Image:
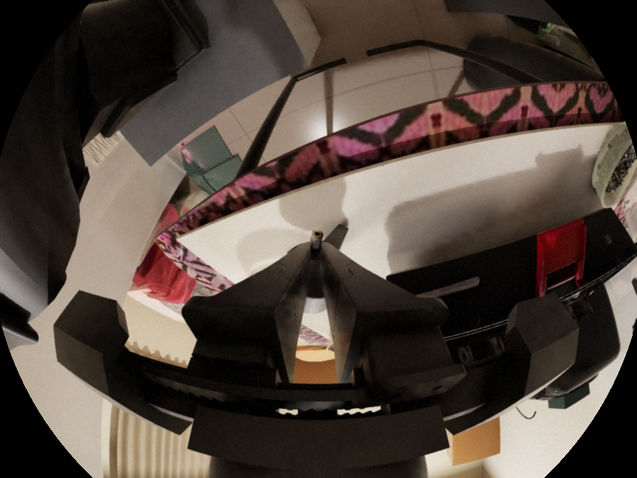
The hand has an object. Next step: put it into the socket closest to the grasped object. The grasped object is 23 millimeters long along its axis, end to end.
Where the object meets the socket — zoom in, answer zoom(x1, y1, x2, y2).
zoom(250, 190, 350, 290)
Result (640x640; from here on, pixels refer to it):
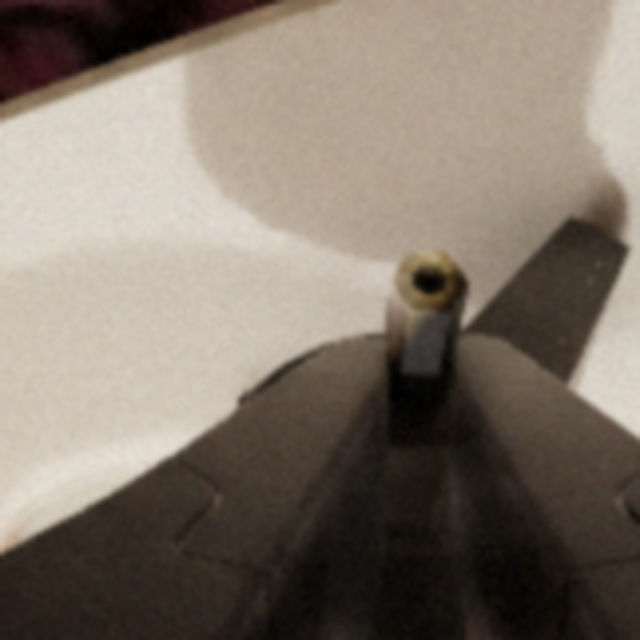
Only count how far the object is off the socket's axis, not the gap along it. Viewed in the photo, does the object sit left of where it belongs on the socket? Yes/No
Yes
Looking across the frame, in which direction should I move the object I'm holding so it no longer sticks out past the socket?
To the right.
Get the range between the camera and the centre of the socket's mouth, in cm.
13.6 cm
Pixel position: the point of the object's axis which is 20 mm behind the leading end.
(426, 298)
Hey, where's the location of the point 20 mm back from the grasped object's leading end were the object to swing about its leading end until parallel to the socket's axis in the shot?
(441, 269)
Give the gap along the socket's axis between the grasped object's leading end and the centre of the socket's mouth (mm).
6 mm
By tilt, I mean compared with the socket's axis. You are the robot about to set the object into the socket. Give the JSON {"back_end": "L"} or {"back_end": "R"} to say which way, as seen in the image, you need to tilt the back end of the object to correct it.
{"back_end": "R"}
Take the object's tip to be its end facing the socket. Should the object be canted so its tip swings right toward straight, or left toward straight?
Left
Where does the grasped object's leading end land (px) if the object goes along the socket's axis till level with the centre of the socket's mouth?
(403, 440)
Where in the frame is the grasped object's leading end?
(411, 405)
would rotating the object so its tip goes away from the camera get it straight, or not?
no
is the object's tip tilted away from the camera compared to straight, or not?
yes
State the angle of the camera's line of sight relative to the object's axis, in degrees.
25.8°
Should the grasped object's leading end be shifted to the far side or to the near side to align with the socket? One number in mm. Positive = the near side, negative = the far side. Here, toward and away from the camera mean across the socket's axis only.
6
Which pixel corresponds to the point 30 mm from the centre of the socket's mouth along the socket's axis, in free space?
(468, 300)
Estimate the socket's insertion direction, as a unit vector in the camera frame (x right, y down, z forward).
[-0.14, 0.61, 0.78]
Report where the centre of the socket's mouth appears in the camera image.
(418, 497)
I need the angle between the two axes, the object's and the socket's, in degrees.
9.4°
